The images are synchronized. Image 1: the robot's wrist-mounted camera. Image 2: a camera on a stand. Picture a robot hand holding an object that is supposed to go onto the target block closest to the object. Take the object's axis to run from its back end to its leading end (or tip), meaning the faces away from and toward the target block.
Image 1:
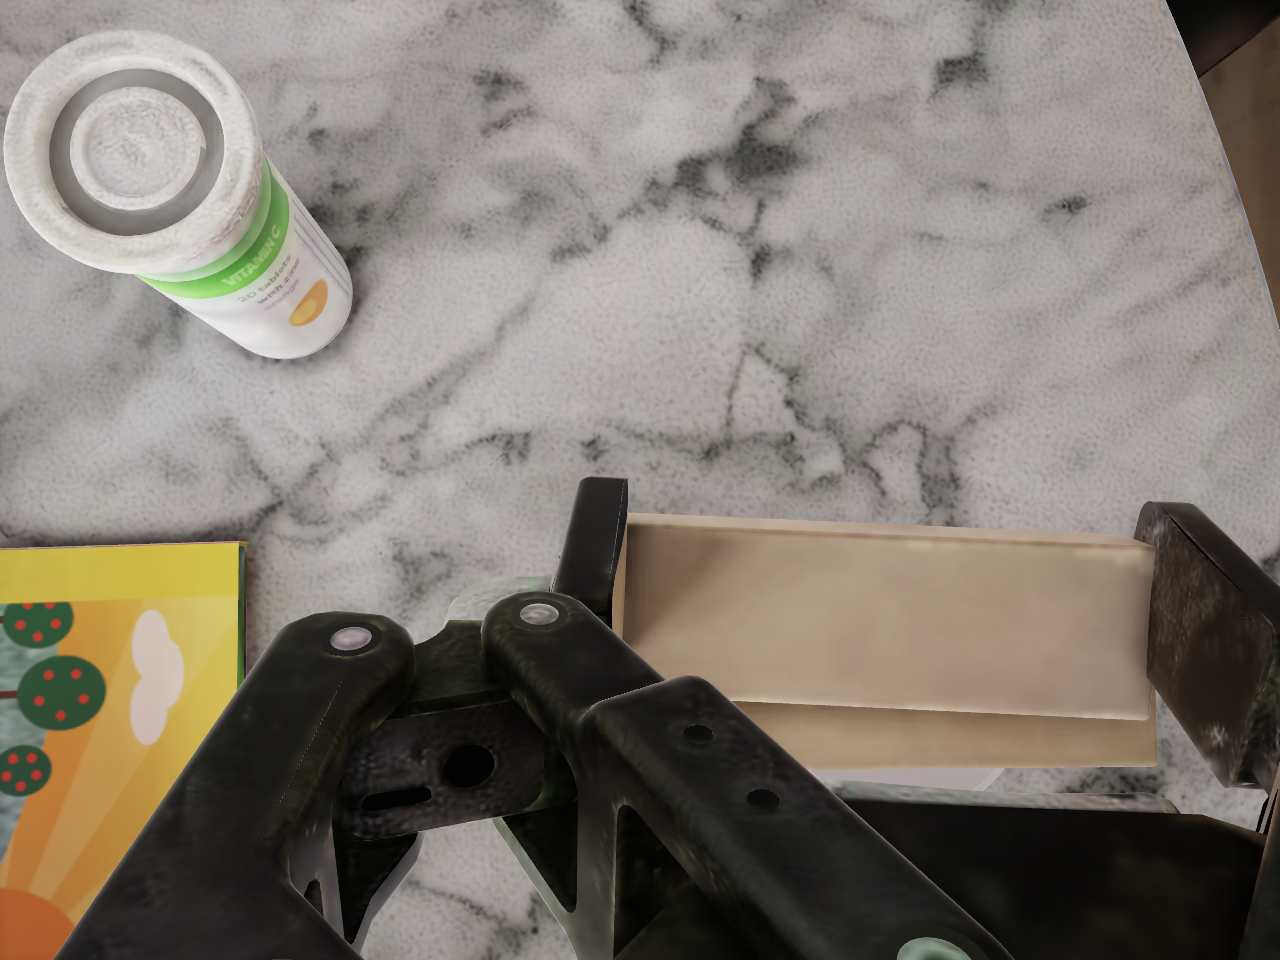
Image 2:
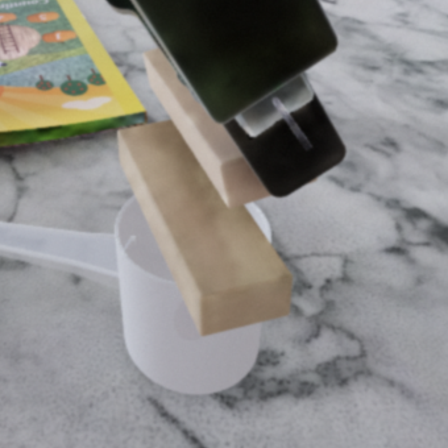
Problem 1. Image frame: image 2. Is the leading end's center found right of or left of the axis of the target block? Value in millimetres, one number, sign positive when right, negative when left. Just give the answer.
+8

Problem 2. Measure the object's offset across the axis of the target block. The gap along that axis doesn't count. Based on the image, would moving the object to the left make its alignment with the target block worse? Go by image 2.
No

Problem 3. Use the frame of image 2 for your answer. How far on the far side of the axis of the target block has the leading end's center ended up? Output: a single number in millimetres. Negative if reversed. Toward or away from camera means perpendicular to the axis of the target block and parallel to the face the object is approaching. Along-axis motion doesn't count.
+18

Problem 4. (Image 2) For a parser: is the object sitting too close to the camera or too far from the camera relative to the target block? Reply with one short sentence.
It is too far from the camera.

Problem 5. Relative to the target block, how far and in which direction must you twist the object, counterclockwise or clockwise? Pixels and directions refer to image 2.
Twist it 1.7° counterclockwise.

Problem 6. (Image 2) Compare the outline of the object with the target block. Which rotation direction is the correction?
Counterclockwise

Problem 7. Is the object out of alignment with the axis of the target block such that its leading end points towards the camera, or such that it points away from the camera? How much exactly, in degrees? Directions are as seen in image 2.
towards, 1.3 degrees

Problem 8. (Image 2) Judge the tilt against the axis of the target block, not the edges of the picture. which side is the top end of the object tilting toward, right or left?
left

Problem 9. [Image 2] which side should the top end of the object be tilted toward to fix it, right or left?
right
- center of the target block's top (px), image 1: (931, 692)
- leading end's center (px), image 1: (864, 602)
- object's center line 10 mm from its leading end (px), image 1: (877, 616)
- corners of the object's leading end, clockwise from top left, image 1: (618, 511), (1123, 533), (1110, 694), (612, 670)
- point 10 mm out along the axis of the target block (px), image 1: (952, 700)
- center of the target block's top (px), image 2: (191, 190)
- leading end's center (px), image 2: (220, 126)
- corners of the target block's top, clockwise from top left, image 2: (116, 127), (185, 115), (295, 277), (199, 298)
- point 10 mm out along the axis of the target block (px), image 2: (191, 163)
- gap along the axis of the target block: 11 mm
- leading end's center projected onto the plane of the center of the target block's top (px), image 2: (219, 154)
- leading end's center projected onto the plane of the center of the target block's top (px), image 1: (846, 600)
